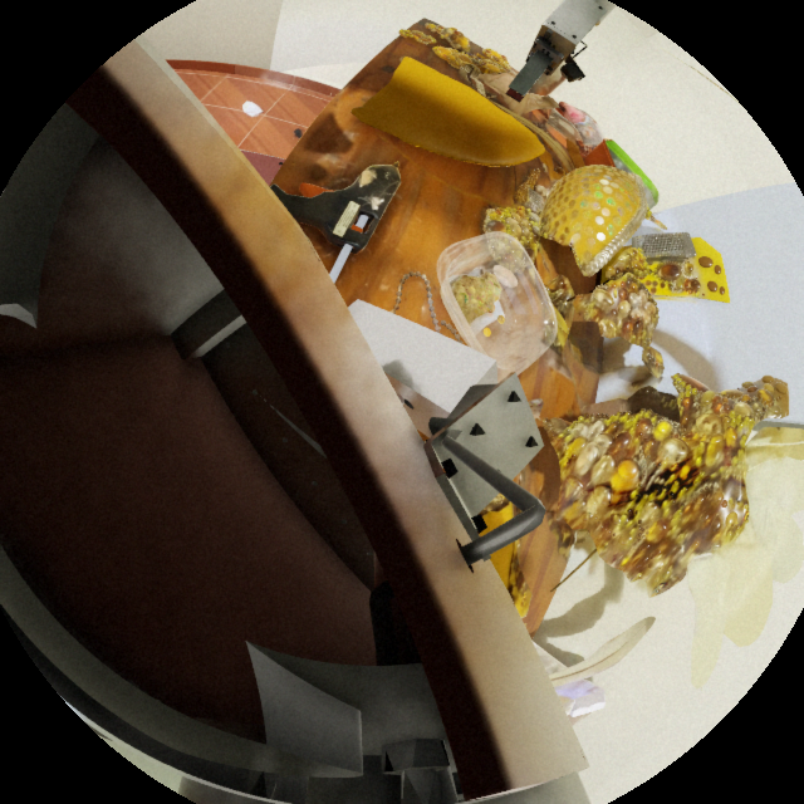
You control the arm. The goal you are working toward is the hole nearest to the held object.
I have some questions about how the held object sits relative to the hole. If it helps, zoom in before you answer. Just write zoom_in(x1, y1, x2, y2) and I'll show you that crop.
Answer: zoom_in(330, 320, 460, 450)
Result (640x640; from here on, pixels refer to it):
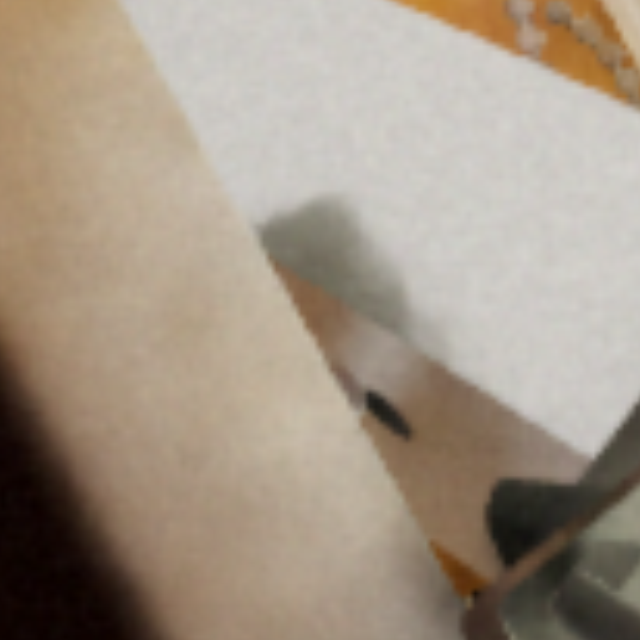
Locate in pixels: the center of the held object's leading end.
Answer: [346, 386]
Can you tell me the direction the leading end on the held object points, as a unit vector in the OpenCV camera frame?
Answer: [0.71, -0.53, 0.46]
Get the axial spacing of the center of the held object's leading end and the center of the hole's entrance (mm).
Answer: 1 mm
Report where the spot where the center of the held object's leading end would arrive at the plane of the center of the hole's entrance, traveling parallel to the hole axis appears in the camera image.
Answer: [353, 379]
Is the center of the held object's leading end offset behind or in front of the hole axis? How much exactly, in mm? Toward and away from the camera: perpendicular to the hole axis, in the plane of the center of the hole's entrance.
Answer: Unclear from this view: somewhere between 11 mm in front and 2 mm behind. A closer look or another angle would help.
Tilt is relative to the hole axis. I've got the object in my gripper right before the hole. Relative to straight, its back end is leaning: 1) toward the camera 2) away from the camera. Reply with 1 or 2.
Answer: 1
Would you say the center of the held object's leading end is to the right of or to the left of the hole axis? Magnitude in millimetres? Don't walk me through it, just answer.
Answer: left, 6 mm
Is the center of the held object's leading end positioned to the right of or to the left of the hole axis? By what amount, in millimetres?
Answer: left, 6 mm
